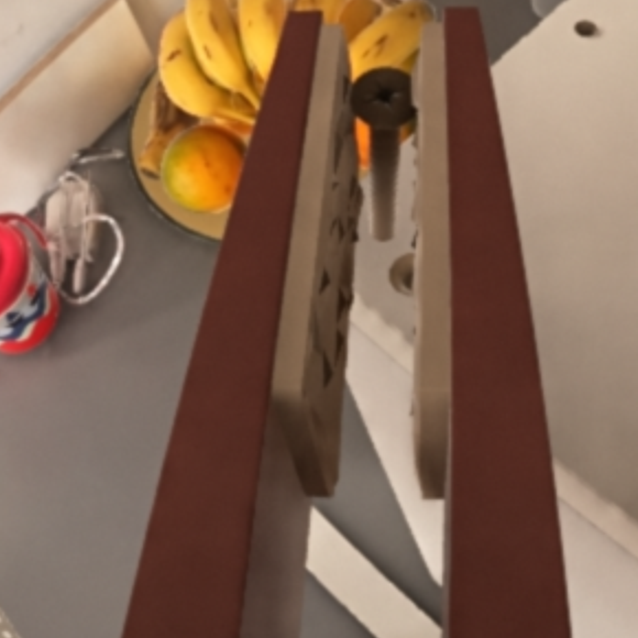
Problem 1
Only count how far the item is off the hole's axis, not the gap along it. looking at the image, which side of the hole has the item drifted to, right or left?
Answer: left
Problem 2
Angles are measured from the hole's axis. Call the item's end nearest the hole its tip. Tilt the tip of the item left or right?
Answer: Right
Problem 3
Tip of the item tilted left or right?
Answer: Left
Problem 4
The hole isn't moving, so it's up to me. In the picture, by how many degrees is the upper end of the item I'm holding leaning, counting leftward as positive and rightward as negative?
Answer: -6°
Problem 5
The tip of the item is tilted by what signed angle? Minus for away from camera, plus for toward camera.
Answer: -9°
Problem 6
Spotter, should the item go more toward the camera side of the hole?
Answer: No
